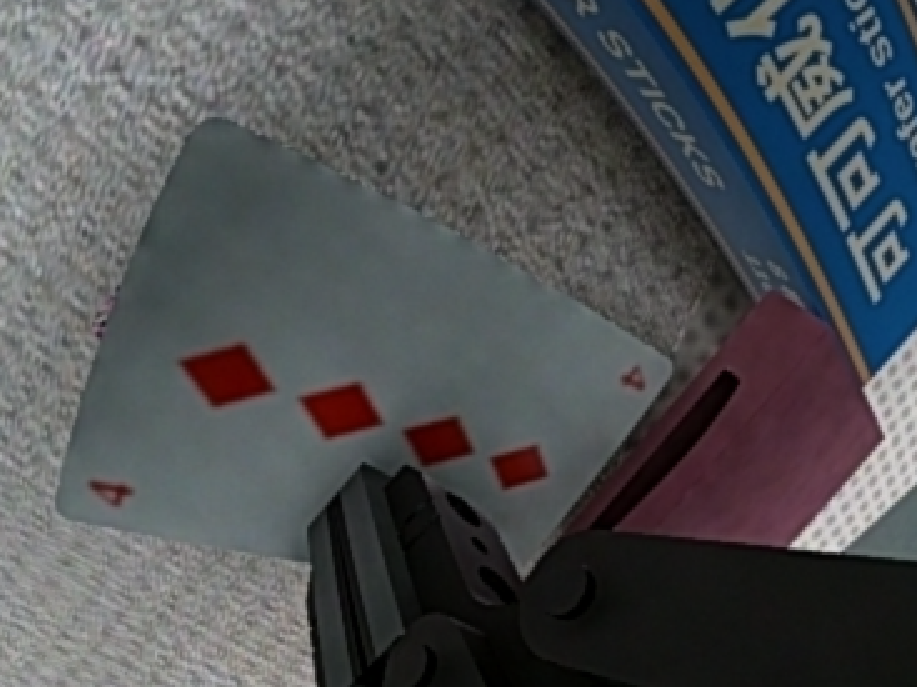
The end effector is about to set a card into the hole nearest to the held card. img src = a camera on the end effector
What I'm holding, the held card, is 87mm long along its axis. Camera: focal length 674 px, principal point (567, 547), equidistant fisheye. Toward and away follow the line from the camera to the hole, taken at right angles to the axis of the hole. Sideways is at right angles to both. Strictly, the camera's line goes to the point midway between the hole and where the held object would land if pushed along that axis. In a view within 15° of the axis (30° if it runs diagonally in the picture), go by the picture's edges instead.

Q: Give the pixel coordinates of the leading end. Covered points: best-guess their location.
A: (586, 486)

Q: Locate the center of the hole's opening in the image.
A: (627, 501)

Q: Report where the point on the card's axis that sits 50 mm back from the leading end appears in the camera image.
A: (355, 410)

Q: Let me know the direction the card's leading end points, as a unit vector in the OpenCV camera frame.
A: [0.66, 0.15, 0.73]

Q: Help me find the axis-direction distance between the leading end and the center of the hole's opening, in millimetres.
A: 3 mm

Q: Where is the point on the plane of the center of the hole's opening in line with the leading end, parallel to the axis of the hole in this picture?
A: (595, 490)

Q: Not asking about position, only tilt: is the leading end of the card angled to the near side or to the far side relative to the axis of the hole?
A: near side

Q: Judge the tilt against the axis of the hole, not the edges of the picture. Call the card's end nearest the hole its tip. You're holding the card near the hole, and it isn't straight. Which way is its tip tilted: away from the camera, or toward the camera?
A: toward

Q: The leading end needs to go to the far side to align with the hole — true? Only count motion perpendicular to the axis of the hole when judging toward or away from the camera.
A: no

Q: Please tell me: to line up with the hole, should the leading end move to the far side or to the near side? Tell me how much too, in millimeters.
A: near side, 8 mm

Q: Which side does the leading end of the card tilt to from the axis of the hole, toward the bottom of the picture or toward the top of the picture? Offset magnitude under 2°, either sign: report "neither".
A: up
